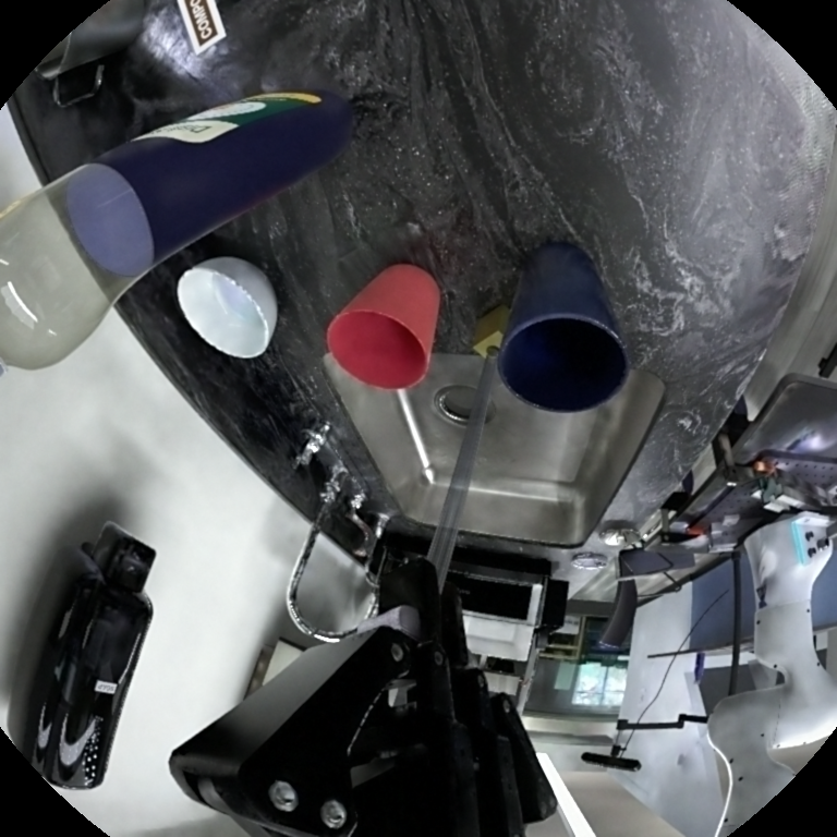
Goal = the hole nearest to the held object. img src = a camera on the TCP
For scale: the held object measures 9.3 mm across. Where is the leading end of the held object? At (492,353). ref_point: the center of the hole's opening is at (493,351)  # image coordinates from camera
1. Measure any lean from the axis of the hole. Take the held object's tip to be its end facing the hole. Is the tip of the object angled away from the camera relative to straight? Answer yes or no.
yes
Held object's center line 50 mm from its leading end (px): (485,384)
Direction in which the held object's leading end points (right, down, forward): [0.27, -0.58, 0.77]
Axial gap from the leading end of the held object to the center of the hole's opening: 1.5 mm
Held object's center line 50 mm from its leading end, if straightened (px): (483,399)
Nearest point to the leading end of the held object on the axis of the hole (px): (493,352)
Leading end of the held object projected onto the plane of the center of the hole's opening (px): (492,352)
